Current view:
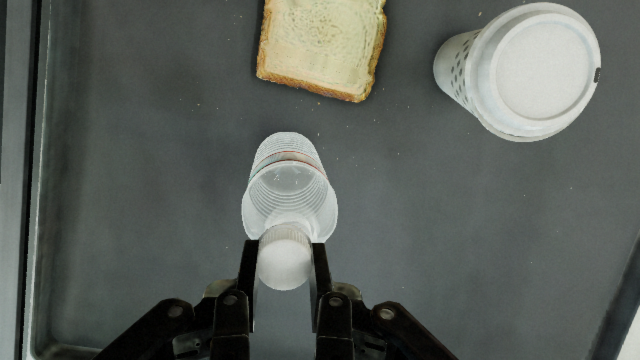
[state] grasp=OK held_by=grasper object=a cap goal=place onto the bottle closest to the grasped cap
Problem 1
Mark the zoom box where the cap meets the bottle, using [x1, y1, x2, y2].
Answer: [240, 180, 350, 290]
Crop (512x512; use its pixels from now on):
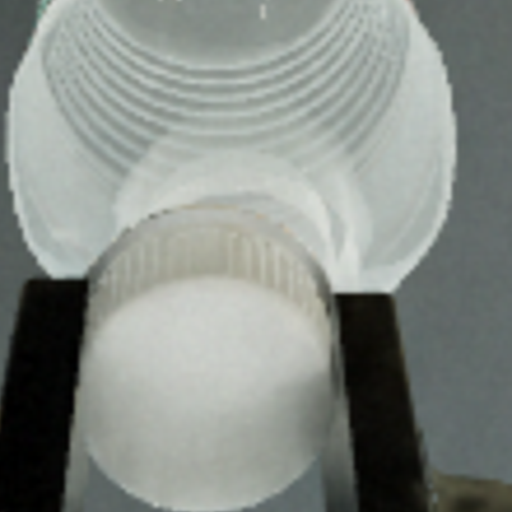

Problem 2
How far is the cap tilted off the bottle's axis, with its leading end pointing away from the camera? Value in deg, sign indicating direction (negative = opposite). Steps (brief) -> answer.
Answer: If it were straight, the cap would be seen about 25° from end-on
It's seen about 26° from end-on
Its back end leans 26 - 25 = 1° away from the camera, so its leading end points towards the camera
Answer: -1

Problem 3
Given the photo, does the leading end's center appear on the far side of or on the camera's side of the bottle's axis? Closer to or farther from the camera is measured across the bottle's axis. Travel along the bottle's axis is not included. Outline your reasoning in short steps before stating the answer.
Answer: Leading end at [205, 324], bottle at [237, 283]
Gap along the axis ≈ 14.6 mm
Pushed straight on, it lands at [206, 268]
Its miss has a component of 16.5 px towards the camera
Scale that way ≈ 8.39 px/mm
Offset = 16.5 / 8.39 = 2.0 mm
Answer: camera's side

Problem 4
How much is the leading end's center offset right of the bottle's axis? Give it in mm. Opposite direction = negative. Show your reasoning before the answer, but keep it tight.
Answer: Leading end at [205, 324], bottle at [237, 283]
Gap along the axis ≈ 14.6 mm
Pushed straight on, it lands at [206, 268]
Its miss has a component of 31.4 px left
Scale that way ≈ 9.08 px/mm
Offset = 31.4 / 9.08 = 3.5 mm
Answer: -3.5
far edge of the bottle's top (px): [238, 375]
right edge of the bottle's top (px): [338, 282]
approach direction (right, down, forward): [-0.08, -0.26, 0.96]
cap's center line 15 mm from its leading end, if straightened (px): [204, 390]
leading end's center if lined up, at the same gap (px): [239, 340]
